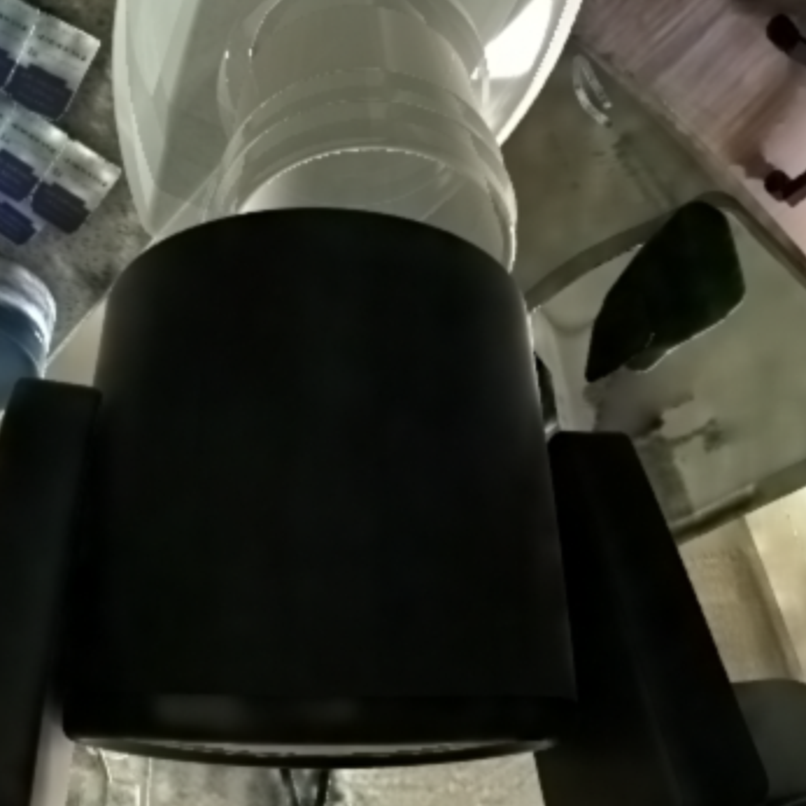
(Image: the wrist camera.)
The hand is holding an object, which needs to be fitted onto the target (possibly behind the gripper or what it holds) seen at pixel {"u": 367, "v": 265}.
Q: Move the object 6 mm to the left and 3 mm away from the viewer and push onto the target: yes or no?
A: No. That move goes the wrong way. Tilt the object's back end 2.2° to the right and 12.4° toward the viewer, pivoting on its leading end. Move the object 6 mm to the right and 3 mm away from the viewer. Then guide it straight on.
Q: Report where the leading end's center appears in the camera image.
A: (315, 335)
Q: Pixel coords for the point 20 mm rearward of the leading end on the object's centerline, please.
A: (314, 527)
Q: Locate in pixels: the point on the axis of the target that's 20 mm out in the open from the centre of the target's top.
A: (379, 402)
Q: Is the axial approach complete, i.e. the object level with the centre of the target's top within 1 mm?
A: No
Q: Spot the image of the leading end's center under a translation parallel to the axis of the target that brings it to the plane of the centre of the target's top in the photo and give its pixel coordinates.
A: (314, 247)
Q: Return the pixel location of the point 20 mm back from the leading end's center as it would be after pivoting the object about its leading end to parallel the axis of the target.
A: (320, 505)
